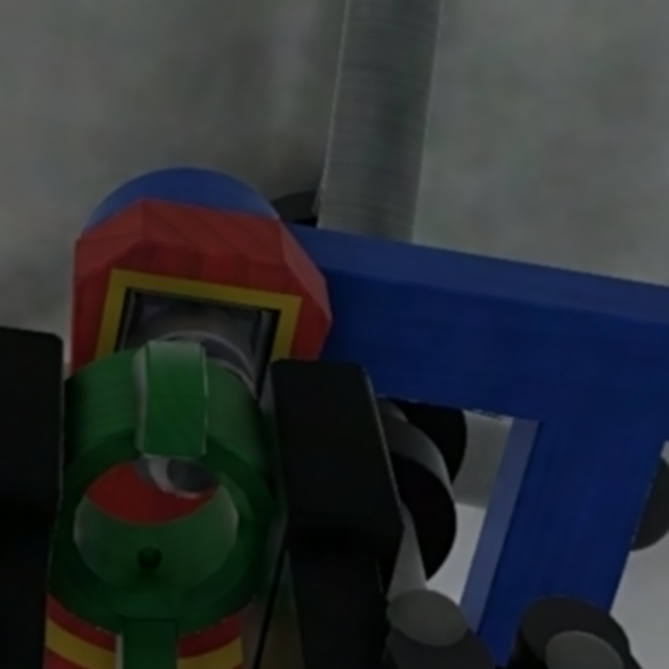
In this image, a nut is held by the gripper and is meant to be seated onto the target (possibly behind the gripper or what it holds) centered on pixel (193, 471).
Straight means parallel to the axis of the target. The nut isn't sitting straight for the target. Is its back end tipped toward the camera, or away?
Toward
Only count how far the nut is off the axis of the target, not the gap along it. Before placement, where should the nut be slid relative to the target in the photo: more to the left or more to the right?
It should be slid more to the right.
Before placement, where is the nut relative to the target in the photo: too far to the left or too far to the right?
It's too far to the left.
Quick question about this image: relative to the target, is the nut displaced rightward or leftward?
It's displaced leftward.
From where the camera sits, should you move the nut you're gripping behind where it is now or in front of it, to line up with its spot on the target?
Behind
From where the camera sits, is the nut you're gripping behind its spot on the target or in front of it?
In front
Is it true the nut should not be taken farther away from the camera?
No
